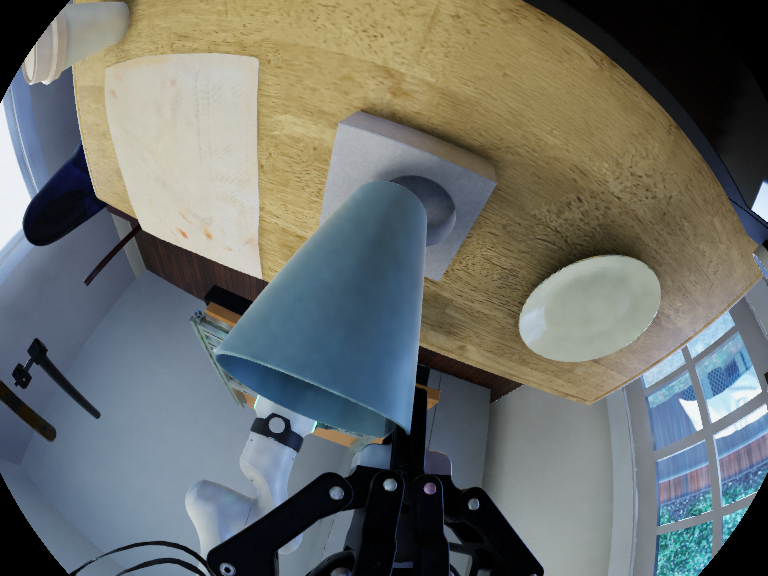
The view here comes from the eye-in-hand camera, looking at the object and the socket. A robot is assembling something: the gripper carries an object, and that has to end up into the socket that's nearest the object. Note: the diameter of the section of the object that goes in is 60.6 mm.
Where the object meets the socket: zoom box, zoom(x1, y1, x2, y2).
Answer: zoom(250, 80, 630, 460)
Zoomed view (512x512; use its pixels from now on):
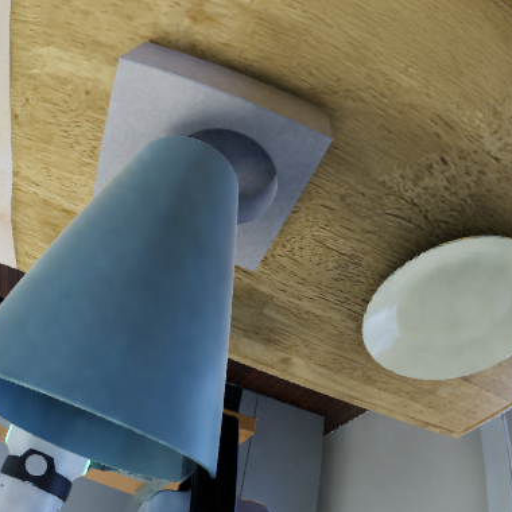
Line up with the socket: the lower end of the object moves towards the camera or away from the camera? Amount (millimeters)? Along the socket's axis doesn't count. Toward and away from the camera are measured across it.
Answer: away, 6.9 mm
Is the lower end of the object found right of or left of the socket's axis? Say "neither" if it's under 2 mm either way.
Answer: left
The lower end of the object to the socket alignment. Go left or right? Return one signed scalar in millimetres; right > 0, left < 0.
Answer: 17.0
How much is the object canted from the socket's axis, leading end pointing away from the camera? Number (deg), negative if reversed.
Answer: -8
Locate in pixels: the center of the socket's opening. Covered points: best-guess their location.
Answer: [221, 180]
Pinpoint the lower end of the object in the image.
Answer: [185, 180]
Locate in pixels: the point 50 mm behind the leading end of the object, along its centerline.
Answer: [152, 255]
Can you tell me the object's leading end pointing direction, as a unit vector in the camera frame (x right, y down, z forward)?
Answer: [0.27, -0.77, 0.58]
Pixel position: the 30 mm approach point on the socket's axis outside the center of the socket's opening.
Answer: [211, 211]
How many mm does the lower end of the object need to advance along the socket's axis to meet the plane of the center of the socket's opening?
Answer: 23.5 mm
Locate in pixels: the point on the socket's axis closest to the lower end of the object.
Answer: [213, 203]
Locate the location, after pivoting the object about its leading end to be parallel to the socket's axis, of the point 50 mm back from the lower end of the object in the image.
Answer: [155, 245]
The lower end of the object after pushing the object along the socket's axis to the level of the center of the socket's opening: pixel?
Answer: [195, 158]
